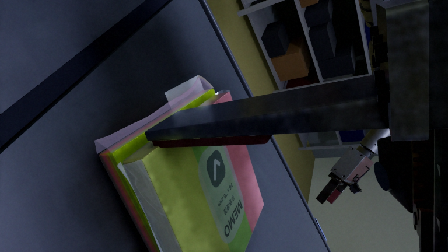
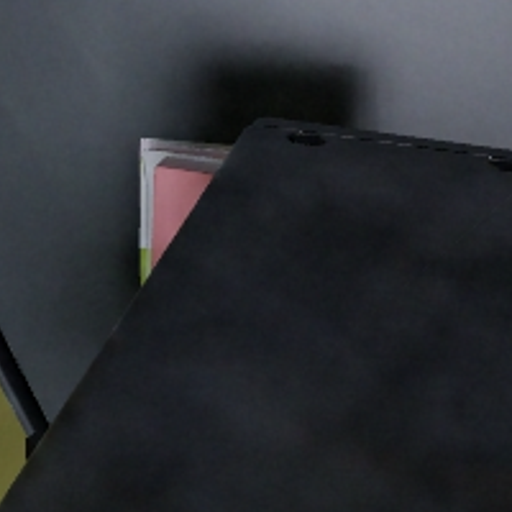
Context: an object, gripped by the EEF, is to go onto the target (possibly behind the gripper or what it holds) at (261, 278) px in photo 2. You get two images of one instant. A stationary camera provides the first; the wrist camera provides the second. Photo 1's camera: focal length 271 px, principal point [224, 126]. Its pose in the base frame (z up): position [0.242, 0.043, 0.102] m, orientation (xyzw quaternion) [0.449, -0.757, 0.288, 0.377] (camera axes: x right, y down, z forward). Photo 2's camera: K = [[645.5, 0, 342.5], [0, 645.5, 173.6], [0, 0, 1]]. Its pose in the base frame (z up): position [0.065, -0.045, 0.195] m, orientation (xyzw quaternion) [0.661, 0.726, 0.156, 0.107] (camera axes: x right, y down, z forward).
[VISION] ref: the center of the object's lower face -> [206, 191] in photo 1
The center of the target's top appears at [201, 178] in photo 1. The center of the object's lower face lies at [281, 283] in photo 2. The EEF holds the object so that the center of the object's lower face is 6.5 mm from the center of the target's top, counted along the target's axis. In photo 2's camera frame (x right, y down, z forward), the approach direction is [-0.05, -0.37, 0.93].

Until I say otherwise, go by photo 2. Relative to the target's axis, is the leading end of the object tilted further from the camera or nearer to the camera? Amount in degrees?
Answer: 0.4° further
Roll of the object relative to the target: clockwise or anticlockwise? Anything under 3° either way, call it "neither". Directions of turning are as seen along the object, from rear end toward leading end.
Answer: neither
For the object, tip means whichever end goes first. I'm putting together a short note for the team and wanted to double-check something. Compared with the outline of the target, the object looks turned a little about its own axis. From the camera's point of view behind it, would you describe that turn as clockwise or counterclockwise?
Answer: Clockwise
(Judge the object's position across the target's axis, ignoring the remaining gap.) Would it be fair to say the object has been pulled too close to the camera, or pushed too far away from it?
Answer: pulled
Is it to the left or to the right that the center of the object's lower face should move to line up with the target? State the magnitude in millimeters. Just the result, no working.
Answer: 6.6 mm left
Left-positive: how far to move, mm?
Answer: 6.6 mm
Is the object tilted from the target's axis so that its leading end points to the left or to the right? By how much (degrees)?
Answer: 6.0° right
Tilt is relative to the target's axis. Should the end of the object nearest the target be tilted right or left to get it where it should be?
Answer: left
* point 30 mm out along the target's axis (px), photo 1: [251, 179]
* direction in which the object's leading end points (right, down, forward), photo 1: [-0.88, 0.13, 0.46]
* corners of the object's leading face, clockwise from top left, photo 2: [143, 145], [445, 188], [401, 404], [138, 366]
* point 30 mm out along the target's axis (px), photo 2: [254, 333]
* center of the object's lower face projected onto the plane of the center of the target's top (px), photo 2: [282, 273]
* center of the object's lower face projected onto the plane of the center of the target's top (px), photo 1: [196, 190]
